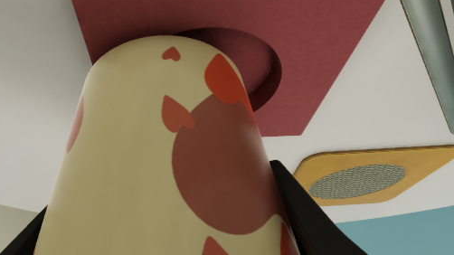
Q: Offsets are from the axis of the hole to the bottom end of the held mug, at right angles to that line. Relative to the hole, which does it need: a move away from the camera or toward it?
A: away
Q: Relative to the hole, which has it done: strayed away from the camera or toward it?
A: toward
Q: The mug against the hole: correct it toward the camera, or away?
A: away
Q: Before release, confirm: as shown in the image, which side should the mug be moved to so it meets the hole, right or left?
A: Right
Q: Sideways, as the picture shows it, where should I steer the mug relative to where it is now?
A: Further right
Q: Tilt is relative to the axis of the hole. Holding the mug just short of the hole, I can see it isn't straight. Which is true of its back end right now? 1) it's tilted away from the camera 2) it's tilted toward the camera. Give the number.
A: 2
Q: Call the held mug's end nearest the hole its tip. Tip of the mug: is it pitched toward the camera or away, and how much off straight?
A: Away, 3°
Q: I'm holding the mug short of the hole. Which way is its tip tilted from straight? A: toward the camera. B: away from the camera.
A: B
